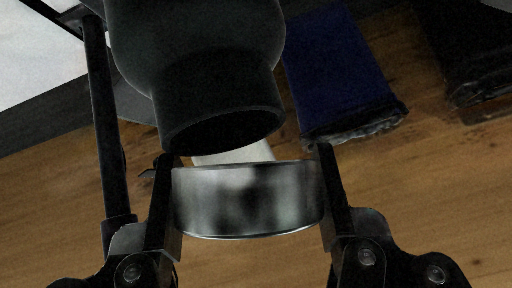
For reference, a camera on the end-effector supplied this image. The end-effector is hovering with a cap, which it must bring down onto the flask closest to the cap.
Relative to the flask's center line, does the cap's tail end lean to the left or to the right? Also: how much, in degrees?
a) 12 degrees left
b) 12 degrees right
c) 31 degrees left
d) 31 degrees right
a
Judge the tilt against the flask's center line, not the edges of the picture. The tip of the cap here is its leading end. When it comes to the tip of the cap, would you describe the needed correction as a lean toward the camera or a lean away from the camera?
Away
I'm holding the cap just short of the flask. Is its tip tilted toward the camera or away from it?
Toward the camera.
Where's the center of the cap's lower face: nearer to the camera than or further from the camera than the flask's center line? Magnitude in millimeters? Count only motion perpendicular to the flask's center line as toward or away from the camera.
Further, 4.4 mm
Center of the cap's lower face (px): (246, 163)
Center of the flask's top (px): (226, 135)
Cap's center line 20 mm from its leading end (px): (249, 214)
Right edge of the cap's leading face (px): (317, 158)
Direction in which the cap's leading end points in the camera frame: [-0.06, -1.00, 0.05]
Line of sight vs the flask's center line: 72 degrees
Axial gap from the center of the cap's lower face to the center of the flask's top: 11.7 mm
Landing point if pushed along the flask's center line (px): (238, 135)
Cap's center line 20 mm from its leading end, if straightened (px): (260, 213)
